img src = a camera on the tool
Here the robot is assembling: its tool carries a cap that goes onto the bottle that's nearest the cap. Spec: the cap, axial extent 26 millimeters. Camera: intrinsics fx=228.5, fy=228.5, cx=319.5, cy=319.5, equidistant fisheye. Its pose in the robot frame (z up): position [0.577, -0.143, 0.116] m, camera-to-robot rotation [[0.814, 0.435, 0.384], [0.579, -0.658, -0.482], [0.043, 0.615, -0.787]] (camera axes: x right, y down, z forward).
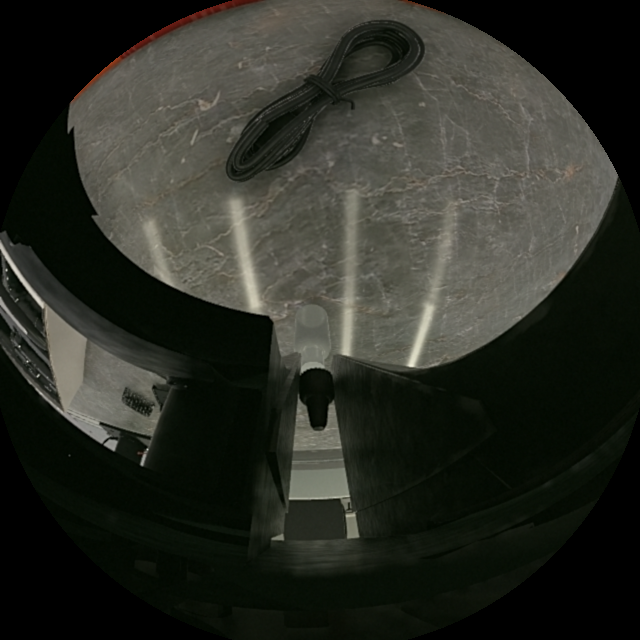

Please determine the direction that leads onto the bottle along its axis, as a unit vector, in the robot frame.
[0.00, 0.00, -1.00]
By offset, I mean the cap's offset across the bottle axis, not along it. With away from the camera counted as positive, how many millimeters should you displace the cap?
4.4 mm
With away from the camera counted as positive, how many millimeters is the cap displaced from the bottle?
-4.4 mm
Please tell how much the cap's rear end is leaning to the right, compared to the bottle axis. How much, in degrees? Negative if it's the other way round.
1
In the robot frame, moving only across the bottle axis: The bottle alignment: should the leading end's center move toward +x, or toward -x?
+x
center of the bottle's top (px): (312, 369)
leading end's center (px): (316, 377)
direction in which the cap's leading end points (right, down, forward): [-0.05, -0.62, 0.78]
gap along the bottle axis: 8.7 mm
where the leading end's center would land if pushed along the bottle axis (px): (315, 363)
